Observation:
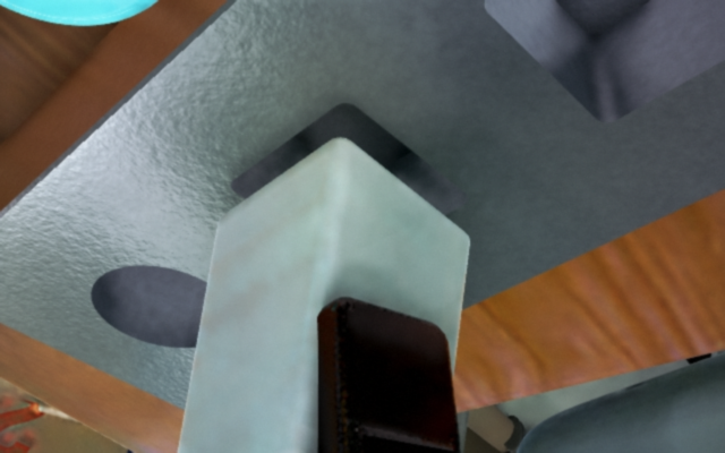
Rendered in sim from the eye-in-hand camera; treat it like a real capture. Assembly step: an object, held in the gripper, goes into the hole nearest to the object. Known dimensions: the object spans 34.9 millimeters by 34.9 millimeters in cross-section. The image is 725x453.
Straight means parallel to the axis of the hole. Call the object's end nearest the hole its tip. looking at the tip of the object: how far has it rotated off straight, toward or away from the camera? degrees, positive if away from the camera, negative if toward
+2°
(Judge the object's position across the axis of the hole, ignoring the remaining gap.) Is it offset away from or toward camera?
Toward
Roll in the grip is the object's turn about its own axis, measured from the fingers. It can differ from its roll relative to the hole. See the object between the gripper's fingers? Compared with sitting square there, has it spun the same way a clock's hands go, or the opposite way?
It has spun the same way as a clock's hands, by 7°.
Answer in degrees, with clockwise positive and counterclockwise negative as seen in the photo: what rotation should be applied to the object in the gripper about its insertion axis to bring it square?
-7°
